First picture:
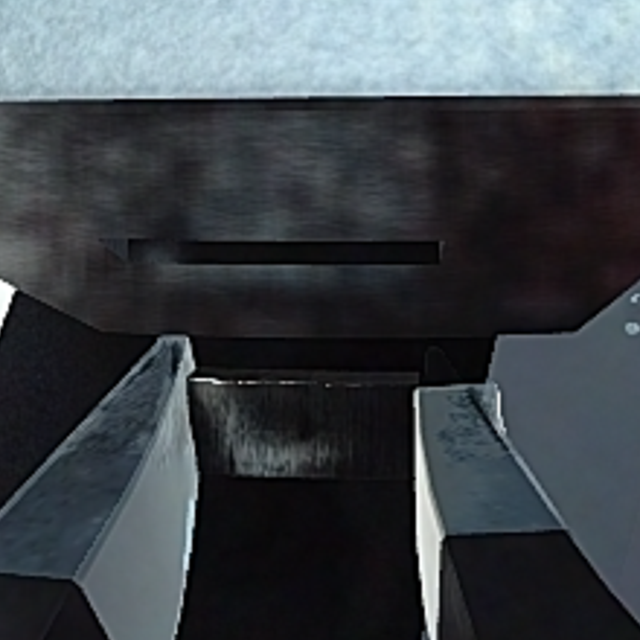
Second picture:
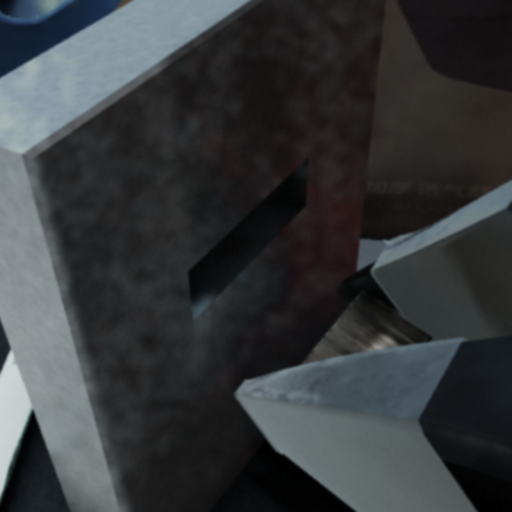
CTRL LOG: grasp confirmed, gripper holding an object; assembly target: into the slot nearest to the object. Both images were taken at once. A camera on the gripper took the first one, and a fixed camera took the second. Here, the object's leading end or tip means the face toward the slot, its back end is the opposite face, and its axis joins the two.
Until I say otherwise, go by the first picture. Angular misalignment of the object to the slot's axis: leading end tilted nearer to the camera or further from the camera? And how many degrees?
Nearer, 19.4 degrees
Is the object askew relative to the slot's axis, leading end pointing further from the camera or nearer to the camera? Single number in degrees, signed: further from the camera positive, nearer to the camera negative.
-19.4
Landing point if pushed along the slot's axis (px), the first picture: (298, 293)
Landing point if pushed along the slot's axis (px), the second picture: (255, 323)
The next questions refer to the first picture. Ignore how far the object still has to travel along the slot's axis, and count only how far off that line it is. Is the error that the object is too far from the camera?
Yes
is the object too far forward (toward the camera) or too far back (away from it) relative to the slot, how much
too far back, 20.9 mm
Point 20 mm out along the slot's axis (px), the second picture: (387, 283)
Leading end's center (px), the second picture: (311, 350)
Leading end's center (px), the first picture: (296, 374)
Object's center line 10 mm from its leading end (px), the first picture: (298, 452)
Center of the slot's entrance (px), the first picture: (272, 253)
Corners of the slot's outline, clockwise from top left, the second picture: (188, 271), (308, 157), (306, 206), (193, 321)
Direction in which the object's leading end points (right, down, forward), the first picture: [-0.01, -1.00, 0.05]
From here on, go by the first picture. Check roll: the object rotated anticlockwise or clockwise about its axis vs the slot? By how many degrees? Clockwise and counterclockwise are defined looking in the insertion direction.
Anticlockwise, 1.0 degrees
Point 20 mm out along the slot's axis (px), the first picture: (267, 452)
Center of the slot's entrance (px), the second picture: (253, 235)
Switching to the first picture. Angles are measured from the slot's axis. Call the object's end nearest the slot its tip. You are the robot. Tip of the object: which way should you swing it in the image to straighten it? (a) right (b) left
a
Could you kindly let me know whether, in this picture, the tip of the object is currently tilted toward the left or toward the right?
The tip is tilted toward the left.
